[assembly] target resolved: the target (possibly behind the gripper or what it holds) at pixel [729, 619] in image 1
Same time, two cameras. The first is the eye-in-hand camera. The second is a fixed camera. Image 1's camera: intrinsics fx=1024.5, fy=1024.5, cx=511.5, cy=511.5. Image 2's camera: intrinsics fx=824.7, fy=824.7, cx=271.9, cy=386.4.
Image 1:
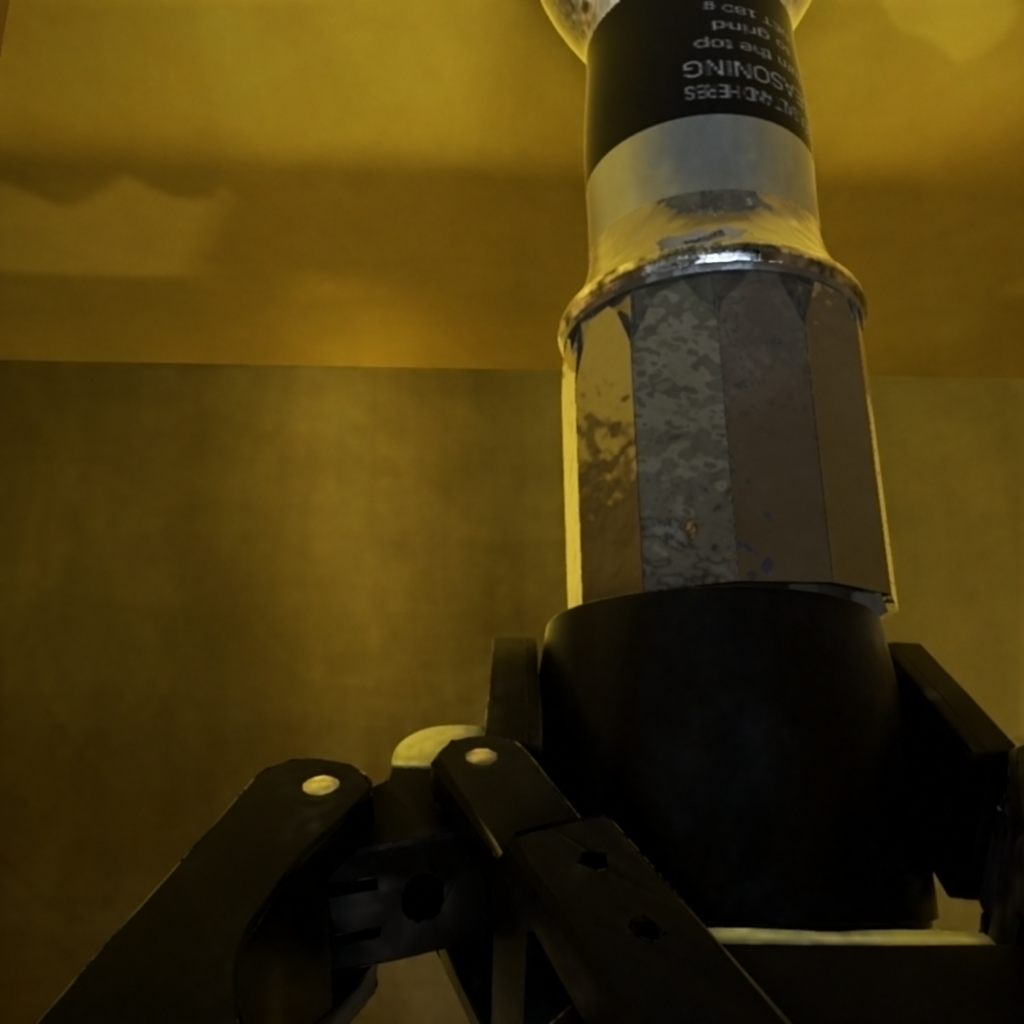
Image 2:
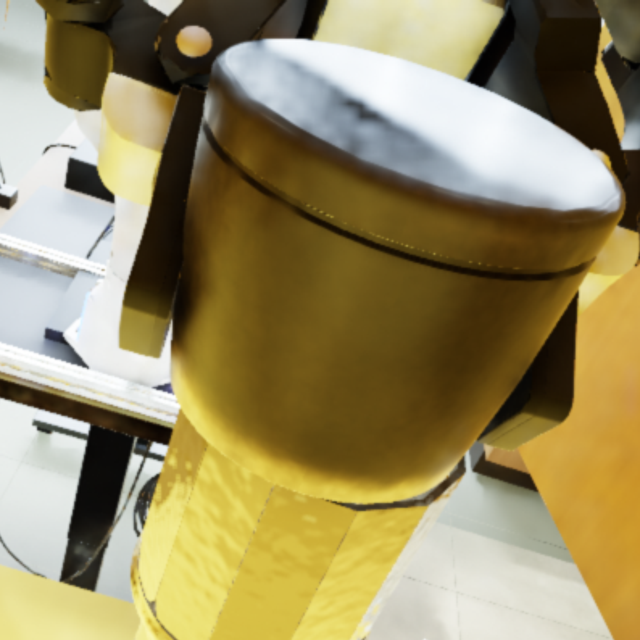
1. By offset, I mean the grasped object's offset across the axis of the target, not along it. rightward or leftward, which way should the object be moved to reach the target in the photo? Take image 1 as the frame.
rightward
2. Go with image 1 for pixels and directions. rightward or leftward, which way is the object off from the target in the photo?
leftward
